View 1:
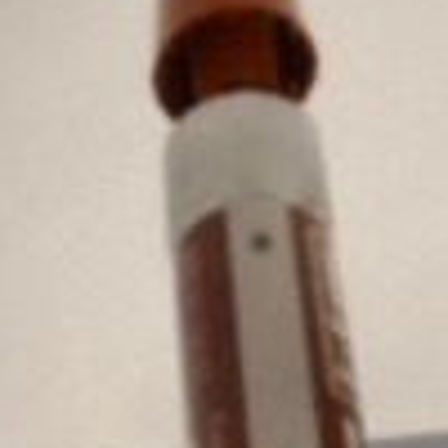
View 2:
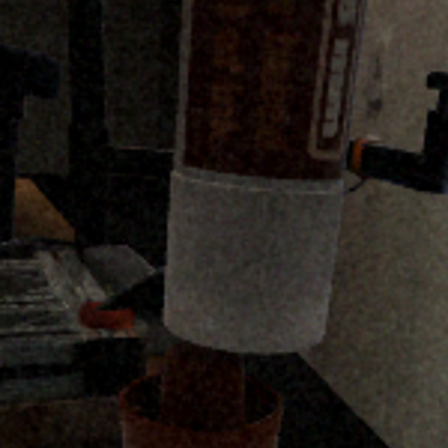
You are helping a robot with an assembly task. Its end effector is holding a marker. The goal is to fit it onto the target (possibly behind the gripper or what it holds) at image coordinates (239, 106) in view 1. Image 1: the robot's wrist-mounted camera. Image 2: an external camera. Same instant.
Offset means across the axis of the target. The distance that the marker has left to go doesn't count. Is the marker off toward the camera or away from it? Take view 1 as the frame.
away
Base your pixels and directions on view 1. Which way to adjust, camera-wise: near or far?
Near.
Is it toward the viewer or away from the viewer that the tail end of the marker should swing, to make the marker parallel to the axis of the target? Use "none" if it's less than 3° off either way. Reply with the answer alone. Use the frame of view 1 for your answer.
none
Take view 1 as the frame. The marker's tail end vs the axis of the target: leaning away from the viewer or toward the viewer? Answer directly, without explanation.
away
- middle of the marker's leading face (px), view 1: (241,152)
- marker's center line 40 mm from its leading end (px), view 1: (272,425)
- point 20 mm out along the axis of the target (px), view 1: (257,228)
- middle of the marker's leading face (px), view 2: (243,327)
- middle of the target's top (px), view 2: (204,350)
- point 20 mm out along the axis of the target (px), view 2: (212,163)
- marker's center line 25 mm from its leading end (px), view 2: (267,85)
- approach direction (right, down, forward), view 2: [-0.06, 0.93, 0.36]
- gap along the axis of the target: 3 mm
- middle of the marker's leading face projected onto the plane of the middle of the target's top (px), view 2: (242,350)
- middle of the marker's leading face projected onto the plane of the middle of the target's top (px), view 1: (238,136)
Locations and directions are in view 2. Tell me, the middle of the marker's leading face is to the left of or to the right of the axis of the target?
right
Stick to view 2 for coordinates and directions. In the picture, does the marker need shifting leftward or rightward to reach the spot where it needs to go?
It needs shifting leftward.
